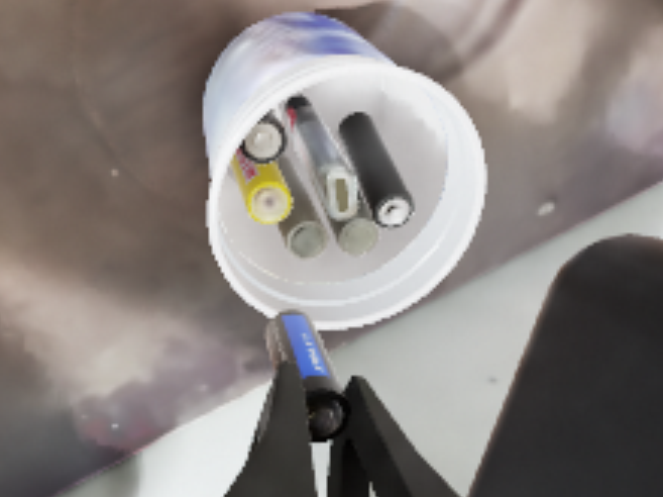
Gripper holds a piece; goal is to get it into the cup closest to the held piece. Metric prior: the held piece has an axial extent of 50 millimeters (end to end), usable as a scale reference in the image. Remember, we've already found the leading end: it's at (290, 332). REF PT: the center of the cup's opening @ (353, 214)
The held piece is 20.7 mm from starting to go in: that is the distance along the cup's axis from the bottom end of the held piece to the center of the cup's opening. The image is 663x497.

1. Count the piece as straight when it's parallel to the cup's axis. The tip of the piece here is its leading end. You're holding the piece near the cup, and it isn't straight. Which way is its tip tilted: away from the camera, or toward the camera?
away

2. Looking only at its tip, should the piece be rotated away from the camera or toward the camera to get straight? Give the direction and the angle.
Toward the camera, 16°

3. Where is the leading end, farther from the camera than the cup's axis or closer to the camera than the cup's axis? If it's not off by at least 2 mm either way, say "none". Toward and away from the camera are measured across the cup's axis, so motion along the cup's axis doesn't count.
Farther

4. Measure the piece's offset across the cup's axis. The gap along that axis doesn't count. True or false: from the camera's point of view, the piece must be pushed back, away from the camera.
False

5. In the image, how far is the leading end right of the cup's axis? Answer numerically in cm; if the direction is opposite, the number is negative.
-2.97

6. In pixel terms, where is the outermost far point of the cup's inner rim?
(388, 311)

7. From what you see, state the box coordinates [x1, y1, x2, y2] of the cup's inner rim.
[216, 74, 479, 323]

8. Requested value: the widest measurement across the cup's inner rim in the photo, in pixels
275 px

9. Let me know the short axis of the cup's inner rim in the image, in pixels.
233 px

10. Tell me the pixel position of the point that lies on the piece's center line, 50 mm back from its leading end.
(321, 419)

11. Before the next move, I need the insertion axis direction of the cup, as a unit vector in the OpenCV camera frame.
[-0.28, -0.68, 0.68]

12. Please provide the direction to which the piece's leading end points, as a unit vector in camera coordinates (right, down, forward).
[-0.22, -0.48, 0.85]

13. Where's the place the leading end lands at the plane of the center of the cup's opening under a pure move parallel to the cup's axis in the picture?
(275, 290)
